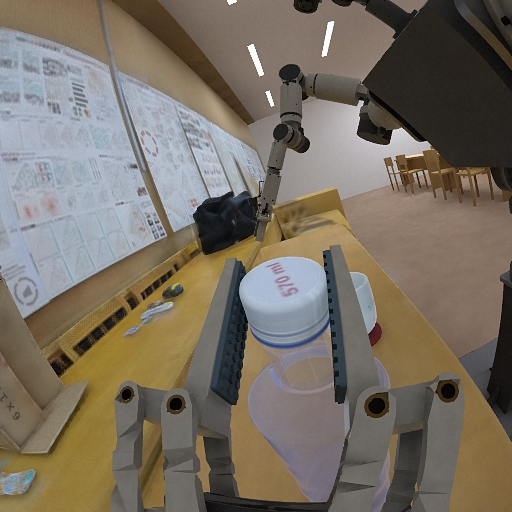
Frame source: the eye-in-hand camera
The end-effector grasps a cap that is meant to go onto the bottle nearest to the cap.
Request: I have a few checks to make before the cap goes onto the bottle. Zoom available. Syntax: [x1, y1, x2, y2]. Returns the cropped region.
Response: [230, 260, 370, 400]
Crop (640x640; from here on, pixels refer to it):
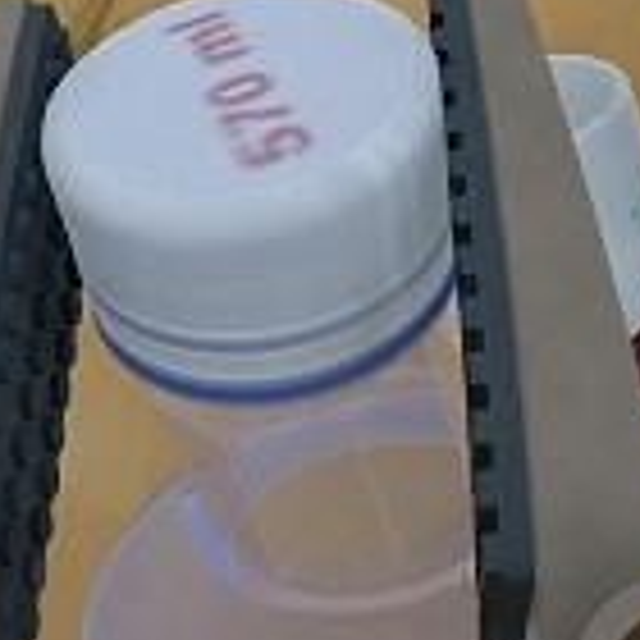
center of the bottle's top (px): (295, 339)
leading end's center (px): (274, 267)
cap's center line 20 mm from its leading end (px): (237, 90)
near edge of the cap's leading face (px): (318, 403)
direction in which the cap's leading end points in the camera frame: [0.23, 0.85, 0.47]
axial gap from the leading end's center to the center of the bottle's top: 6 mm
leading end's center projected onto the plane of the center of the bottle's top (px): (293, 318)
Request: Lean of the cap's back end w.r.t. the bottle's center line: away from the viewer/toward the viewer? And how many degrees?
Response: toward, 15°
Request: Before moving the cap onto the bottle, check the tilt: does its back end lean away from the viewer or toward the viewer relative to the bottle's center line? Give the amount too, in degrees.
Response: toward, 15°
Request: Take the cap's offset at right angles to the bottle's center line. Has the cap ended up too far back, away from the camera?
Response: Yes
